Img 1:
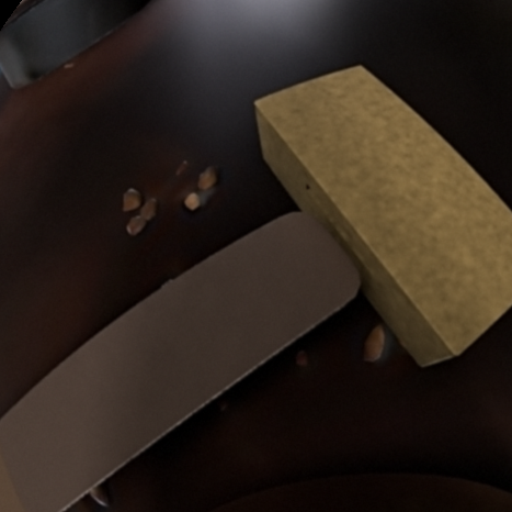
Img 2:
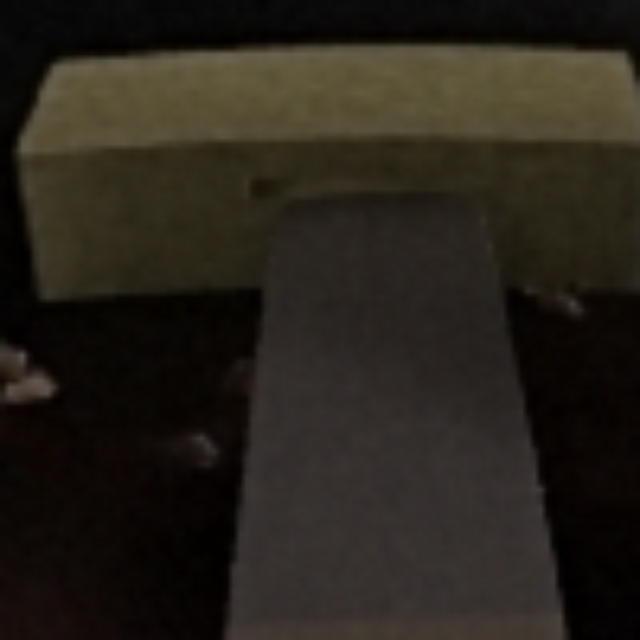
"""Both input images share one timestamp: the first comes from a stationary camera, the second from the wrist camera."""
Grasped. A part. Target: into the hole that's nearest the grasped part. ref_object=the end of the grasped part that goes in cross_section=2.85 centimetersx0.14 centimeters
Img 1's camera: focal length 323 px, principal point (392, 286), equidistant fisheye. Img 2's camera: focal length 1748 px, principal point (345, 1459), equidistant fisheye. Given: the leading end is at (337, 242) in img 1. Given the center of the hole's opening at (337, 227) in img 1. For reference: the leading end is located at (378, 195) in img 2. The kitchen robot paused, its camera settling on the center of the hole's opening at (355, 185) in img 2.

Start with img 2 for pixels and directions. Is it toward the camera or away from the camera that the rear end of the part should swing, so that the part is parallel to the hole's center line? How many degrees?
Away, 5 degrees

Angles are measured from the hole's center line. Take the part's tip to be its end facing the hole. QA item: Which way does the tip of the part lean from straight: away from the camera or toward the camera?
The tip leans 5° away from the camera.

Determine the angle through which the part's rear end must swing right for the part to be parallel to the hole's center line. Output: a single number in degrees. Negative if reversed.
-1

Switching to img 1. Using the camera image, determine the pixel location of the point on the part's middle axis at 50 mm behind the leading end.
(160, 357)

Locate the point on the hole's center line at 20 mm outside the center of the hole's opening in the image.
(269, 269)

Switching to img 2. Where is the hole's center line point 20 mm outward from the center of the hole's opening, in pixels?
(353, 244)

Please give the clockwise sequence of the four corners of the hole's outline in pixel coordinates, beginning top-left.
(245, 178), (464, 176), (463, 195), (247, 198)

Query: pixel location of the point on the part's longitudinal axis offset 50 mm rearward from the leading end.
(383, 332)

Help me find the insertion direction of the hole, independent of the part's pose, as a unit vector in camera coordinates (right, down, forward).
[0.02, -0.92, 0.40]

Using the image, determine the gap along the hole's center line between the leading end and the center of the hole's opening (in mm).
2.4 mm

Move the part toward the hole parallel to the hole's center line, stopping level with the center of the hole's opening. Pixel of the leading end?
(378, 188)

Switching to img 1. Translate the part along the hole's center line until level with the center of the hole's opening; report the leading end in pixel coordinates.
(345, 237)
